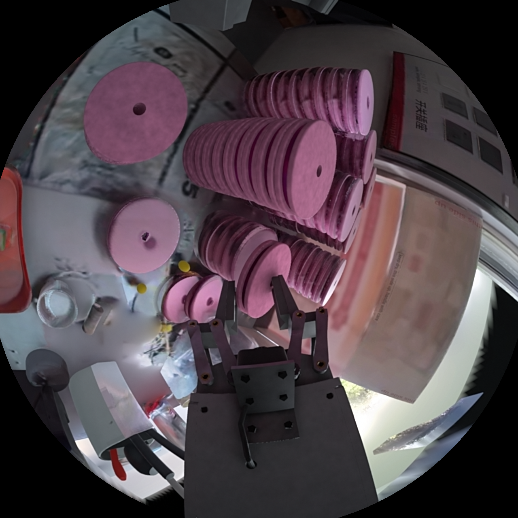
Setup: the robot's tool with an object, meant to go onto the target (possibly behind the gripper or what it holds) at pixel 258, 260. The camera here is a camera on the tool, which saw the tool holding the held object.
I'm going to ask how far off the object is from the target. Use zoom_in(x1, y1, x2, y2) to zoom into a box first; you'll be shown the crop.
zoom_in(150, 200, 300, 350)
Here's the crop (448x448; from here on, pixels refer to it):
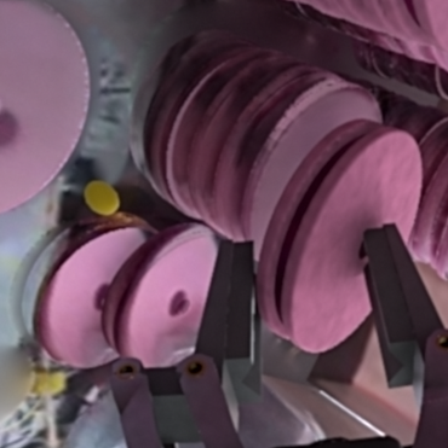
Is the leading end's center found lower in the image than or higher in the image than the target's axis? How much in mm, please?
lower, 15 mm
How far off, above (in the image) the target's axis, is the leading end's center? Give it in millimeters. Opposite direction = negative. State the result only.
-15
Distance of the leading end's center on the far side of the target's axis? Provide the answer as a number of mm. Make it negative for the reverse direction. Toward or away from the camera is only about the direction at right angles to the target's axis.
-21
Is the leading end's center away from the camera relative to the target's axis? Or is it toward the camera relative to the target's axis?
toward
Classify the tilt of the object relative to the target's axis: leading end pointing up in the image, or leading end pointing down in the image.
down
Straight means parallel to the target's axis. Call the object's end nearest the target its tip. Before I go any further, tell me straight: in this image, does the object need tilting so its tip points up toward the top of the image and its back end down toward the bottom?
Yes
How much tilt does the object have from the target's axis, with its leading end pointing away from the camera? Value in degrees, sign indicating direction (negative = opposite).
-1
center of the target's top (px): (323, 182)
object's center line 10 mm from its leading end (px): (353, 240)
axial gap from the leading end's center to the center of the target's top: 25 mm
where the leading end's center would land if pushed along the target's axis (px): (283, 201)
